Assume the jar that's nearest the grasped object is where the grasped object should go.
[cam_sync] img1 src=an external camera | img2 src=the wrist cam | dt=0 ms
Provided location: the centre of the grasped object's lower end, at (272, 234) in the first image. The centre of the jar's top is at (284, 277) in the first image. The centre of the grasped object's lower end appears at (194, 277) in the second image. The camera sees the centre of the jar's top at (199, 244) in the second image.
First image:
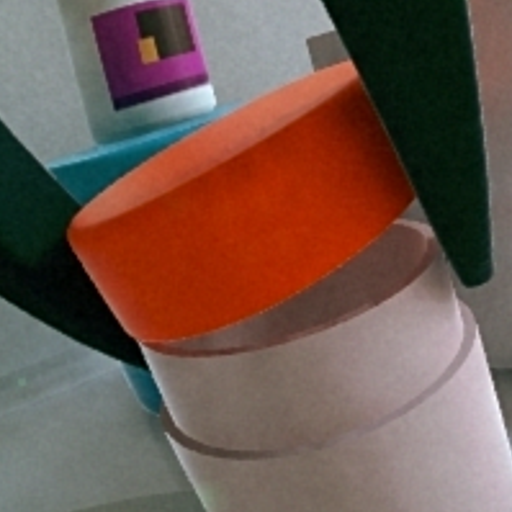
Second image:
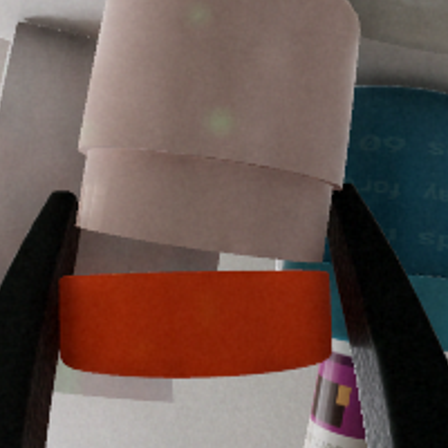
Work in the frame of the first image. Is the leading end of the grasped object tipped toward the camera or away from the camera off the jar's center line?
Away
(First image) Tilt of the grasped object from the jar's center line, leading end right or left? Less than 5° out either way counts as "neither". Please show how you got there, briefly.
Leading end at (272, 234)
10 mm back along its center line: (241, 179)
If it were straight, that would be at (253, 174)
The difference has a component of 13.3 px left
At about 6.44 px/mm, that's 13.3 / 6.44 = 2.1 mm
Its rear end leans asin(2.1 / 10) = 12° that way, so its leading end points right
Answer: Right
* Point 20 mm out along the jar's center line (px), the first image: (245, 157)
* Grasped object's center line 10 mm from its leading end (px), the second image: (195, 326)
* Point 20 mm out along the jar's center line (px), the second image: (184, 339)
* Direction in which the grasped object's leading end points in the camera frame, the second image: [-0.03, -0.97, 0.23]
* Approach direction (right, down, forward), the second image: [0.15, -0.98, 0.11]
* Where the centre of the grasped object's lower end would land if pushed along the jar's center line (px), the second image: (199, 244)
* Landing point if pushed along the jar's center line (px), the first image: (286, 275)
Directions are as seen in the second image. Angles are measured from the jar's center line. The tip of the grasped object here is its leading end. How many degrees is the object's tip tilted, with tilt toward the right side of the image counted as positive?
-10°
